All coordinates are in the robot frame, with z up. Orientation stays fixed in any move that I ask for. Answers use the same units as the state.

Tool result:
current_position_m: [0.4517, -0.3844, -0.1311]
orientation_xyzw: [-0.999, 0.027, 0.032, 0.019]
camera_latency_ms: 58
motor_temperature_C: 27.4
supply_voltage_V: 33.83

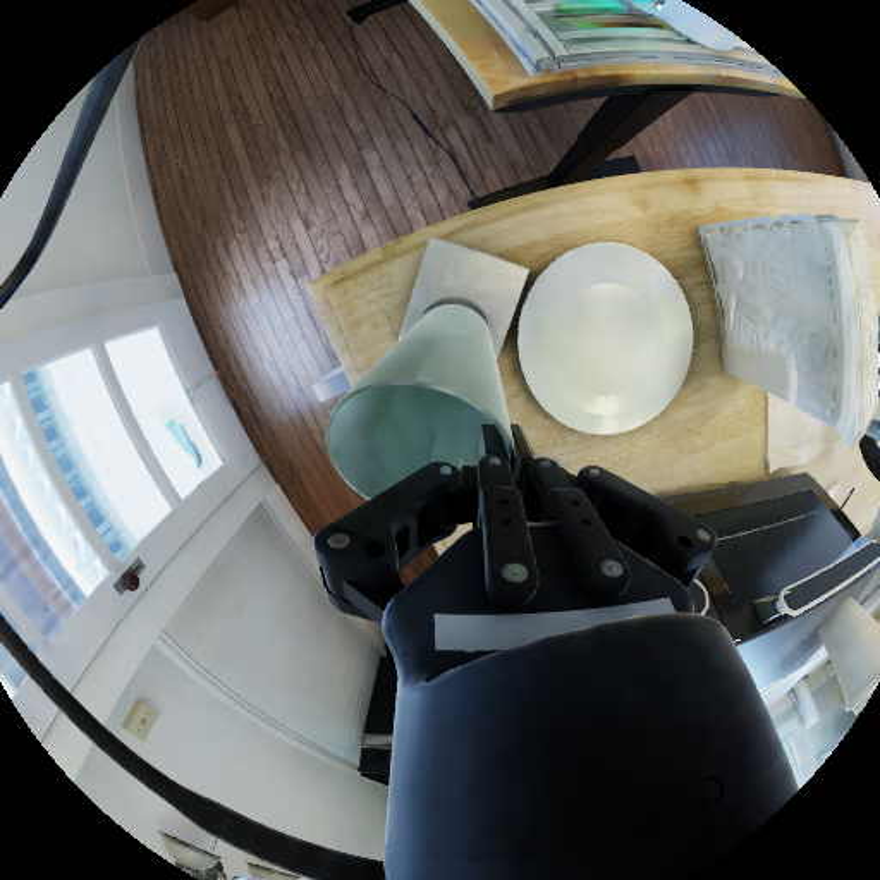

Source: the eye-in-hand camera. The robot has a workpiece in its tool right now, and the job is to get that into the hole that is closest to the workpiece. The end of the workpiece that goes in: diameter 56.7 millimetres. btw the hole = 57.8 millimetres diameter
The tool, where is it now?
[0.4517, -0.3844, -0.1311]

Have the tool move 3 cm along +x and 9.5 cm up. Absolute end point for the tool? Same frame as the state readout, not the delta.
[0.4817, -0.3844, -0.0361]

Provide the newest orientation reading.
[-0.999, 0.027, 0.032, 0.019]
